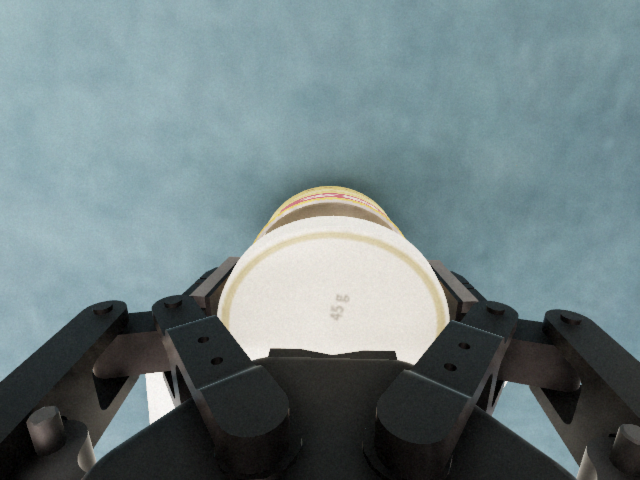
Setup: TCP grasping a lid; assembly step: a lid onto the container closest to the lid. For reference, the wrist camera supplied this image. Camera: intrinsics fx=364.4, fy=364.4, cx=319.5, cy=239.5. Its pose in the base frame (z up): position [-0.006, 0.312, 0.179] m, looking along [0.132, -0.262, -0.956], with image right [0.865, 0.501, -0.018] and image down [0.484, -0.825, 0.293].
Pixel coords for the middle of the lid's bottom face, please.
(332, 317)
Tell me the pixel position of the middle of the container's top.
(330, 282)
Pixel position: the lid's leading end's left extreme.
(225, 318)
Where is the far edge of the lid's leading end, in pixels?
(334, 396)
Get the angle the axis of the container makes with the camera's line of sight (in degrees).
24
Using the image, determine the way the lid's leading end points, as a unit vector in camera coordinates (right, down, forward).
[0.03, -0.41, 0.91]
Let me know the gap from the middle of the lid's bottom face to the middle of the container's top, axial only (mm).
28
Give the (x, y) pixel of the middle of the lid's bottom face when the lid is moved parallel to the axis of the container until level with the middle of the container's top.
(331, 284)
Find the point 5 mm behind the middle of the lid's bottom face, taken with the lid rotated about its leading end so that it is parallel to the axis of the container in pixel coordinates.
(332, 324)
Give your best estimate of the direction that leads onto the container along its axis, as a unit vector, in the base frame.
[0.00, 0.00, -1.00]
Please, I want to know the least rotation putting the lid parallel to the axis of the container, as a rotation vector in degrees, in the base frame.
[-7, -3, 0]
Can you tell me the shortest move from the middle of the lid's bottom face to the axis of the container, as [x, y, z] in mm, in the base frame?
[-0.8, 0.6, 0.0]
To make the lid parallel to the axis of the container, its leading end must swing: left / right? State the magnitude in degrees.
1 degree left
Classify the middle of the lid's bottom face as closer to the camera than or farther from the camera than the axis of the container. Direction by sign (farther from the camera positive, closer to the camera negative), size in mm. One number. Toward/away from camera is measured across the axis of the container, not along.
1
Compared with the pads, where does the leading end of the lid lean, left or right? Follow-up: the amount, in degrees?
0 degrees
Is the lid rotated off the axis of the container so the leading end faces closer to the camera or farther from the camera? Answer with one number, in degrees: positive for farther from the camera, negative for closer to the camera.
-7
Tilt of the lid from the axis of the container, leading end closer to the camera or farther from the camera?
Closer
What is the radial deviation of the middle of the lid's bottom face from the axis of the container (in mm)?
1
